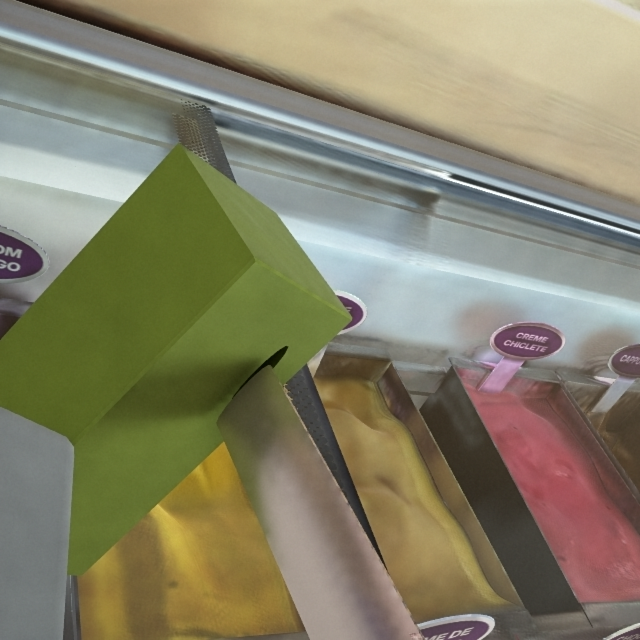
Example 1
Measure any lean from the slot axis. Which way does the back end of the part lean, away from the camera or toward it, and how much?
Toward the camera, 9.7 degrees.
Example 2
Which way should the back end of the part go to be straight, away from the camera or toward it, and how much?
Away from the camera, 9.7 degrees.
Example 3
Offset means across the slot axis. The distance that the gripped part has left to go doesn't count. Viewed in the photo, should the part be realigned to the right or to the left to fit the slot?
Right
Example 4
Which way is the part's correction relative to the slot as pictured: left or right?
Right
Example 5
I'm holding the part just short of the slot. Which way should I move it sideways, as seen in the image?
Right.
